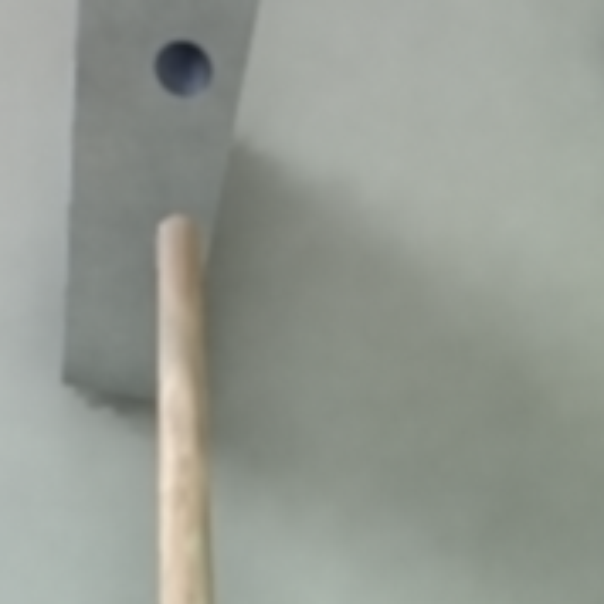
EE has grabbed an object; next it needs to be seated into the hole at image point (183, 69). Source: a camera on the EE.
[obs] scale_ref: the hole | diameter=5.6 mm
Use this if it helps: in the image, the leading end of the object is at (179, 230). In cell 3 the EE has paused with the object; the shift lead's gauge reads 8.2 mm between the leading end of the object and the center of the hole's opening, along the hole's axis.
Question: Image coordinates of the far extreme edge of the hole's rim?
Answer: (182, 97)

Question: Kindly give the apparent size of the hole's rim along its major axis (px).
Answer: 61

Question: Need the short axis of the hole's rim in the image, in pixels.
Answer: 56

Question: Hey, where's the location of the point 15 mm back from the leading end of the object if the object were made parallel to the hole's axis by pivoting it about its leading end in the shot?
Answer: (173, 372)

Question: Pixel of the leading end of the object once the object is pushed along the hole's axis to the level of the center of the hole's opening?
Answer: (182, 153)

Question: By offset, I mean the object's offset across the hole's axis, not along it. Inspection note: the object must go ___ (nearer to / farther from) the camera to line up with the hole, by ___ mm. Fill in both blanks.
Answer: Nearer to, 9 mm

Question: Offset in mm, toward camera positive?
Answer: -9 mm

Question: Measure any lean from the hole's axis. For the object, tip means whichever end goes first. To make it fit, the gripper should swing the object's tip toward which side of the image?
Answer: Right

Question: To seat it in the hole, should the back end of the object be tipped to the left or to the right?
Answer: left

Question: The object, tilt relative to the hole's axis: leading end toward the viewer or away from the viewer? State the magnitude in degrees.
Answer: 1 degree toward
